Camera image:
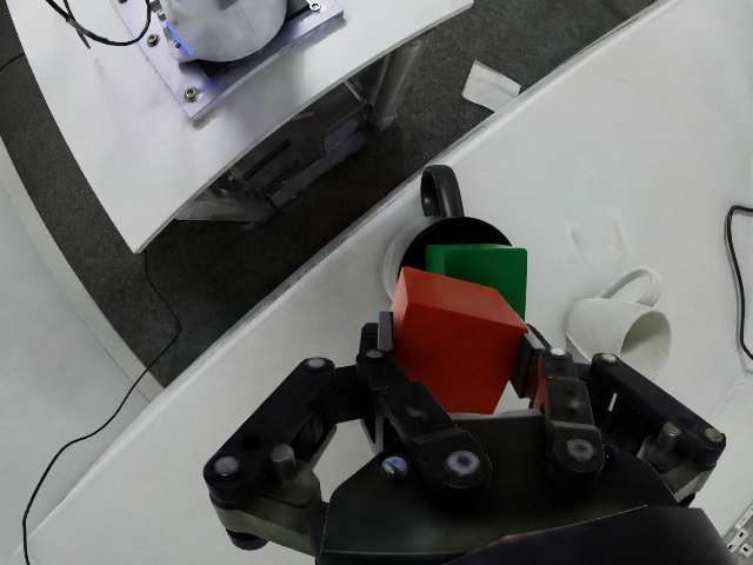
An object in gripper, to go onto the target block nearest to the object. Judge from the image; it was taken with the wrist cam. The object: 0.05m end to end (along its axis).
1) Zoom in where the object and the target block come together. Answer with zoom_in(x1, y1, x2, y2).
zoom_in(230, 150, 570, 490)
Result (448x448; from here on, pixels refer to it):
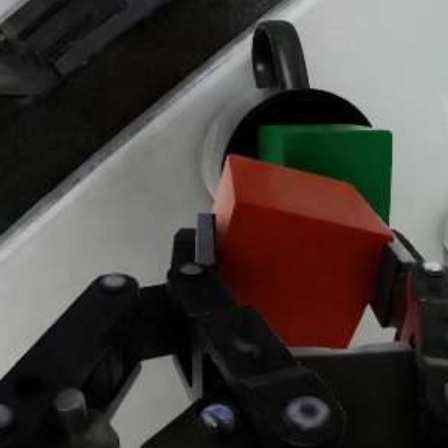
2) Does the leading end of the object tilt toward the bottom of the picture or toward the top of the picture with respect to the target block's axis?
up
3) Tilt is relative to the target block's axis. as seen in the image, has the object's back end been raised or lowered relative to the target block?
it's been lowered.
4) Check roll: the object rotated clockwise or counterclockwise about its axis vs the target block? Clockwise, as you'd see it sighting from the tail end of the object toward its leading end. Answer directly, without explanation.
clockwise
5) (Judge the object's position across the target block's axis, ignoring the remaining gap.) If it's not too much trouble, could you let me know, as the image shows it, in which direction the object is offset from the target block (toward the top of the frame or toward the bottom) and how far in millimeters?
Toward the bottom of the frame, 11.4 mm
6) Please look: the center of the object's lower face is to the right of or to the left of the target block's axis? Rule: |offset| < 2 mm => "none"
left
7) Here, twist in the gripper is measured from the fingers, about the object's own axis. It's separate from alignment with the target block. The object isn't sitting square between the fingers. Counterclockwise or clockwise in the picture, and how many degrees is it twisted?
Clockwise, 13°
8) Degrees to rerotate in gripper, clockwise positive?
-13°
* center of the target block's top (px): (341, 190)
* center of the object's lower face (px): (273, 226)
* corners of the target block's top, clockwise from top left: (284, 132), (394, 130), (389, 241), (283, 251)
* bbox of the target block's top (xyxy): [283, 130, 394, 251]
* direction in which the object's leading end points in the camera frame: [0.02, -0.31, 0.95]
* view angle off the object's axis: 25°
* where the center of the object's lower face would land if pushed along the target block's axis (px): (266, 219)
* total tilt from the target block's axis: 11°
